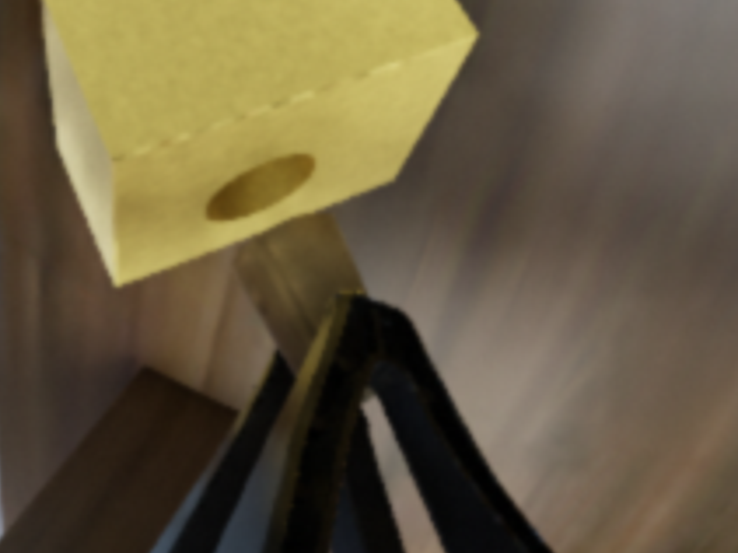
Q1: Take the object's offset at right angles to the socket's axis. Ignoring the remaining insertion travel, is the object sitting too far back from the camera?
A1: No.

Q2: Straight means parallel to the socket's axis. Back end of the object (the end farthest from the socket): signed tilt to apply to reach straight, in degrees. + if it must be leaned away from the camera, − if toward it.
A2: 4.6°

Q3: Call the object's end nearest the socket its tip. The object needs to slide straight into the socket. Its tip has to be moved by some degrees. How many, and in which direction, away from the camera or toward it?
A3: 4.6 degrees, toward the camera.
